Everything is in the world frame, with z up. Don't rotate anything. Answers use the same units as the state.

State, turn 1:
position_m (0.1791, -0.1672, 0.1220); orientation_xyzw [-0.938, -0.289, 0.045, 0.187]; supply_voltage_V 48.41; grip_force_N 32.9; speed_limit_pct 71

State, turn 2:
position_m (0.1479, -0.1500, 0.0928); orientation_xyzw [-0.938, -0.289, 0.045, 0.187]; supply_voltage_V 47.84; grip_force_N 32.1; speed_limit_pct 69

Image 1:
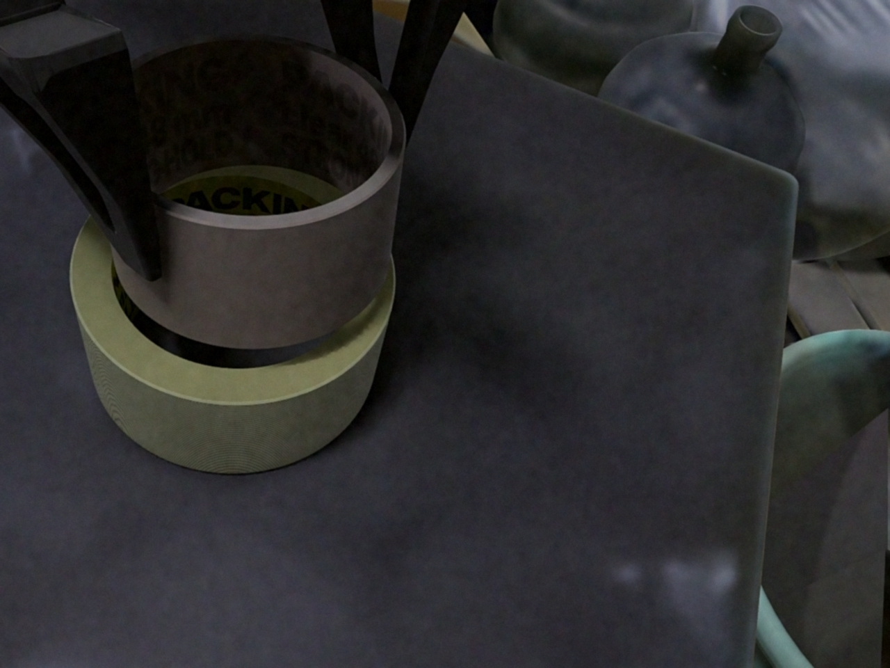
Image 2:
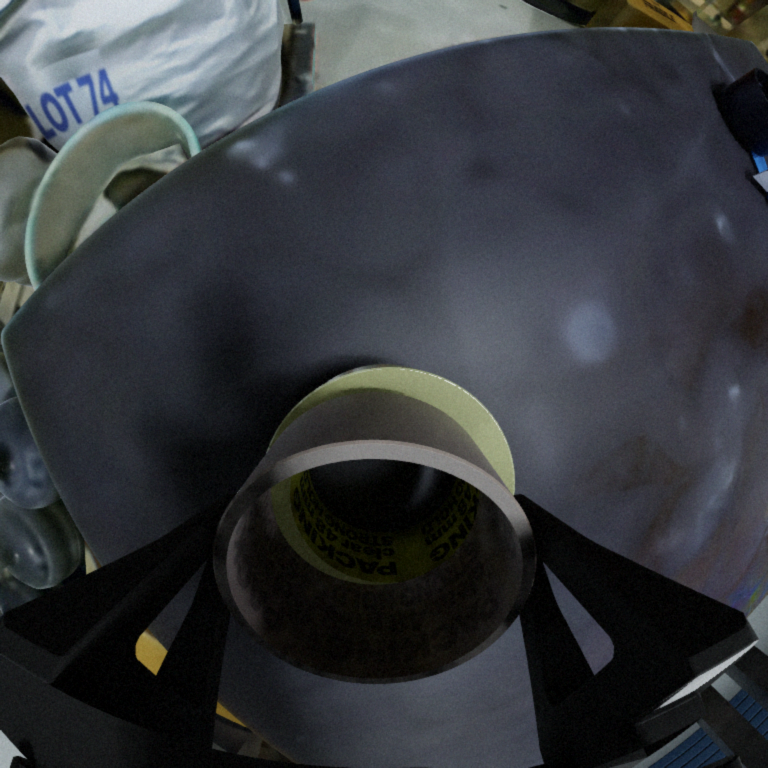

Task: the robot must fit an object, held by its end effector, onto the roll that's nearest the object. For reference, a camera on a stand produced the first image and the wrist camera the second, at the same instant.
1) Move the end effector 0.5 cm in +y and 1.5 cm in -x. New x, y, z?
(0.1329, -0.1450, 0.0928)

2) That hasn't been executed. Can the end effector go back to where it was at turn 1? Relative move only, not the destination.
(0.0312, -0.0172, 0.0292)
